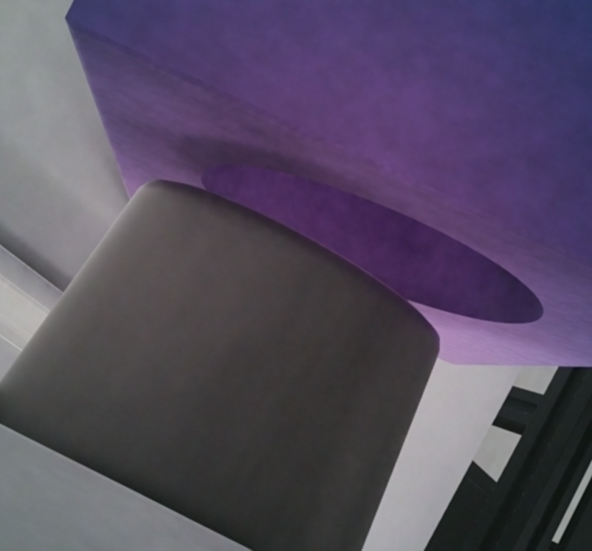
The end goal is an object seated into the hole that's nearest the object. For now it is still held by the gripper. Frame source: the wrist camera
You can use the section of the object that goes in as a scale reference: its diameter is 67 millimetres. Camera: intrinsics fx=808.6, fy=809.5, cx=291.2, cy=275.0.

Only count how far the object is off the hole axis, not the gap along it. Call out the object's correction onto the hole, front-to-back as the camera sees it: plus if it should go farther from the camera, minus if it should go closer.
+13 mm
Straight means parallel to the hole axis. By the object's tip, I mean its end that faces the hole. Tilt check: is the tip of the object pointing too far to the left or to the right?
right
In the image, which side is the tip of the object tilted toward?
Right
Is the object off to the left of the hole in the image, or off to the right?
It's off to the left.
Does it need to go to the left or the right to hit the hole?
right
